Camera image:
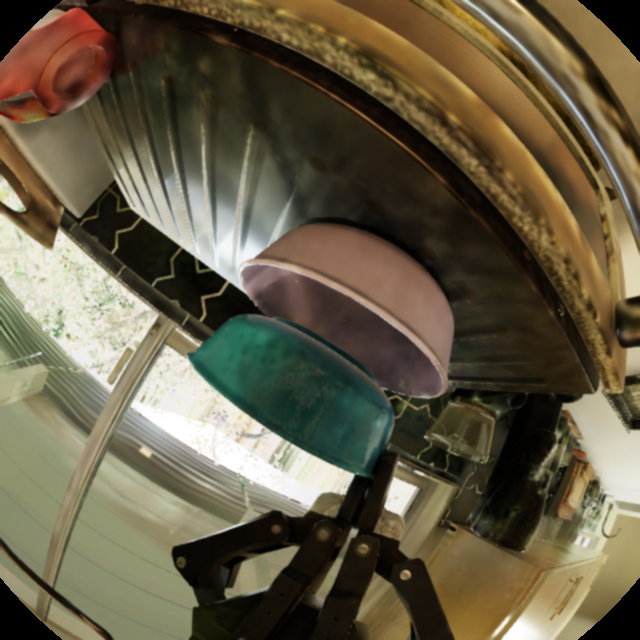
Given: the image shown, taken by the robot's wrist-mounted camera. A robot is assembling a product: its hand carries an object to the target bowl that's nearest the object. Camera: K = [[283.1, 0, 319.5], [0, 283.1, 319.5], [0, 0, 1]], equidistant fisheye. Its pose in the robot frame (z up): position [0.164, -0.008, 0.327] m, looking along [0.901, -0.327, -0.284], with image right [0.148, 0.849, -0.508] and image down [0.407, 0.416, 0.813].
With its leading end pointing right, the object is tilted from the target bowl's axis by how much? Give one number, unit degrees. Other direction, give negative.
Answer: +1.2
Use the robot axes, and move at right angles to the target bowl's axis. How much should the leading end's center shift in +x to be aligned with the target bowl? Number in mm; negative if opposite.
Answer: -13.8
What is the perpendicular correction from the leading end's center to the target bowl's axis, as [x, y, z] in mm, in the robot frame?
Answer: [-13.8, 5.7, 0.0]
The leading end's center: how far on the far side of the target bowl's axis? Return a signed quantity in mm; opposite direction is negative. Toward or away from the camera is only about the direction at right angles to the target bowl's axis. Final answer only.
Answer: +14.8
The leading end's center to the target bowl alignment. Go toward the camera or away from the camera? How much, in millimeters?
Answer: Toward, 14.8 mm
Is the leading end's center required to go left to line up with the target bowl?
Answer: No
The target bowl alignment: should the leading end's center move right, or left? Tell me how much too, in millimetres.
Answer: Right, 1.8 mm
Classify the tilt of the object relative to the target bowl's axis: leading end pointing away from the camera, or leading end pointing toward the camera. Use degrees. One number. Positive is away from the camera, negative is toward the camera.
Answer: -1.0
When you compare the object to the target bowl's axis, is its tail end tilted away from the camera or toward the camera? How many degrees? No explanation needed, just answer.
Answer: Away, 1.0°
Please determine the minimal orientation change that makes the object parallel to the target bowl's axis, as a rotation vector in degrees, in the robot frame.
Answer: [-1, -1, 0]
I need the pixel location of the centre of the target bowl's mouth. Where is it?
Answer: (334, 340)
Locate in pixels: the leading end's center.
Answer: (323, 353)
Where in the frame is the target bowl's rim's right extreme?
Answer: (427, 395)
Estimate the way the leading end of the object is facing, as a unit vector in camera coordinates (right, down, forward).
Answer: [0.53, -0.81, 0.27]
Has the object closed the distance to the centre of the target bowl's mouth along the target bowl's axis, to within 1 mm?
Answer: No
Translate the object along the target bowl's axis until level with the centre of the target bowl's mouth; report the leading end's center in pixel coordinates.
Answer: (328, 344)
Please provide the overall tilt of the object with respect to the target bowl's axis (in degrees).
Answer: 1.5°
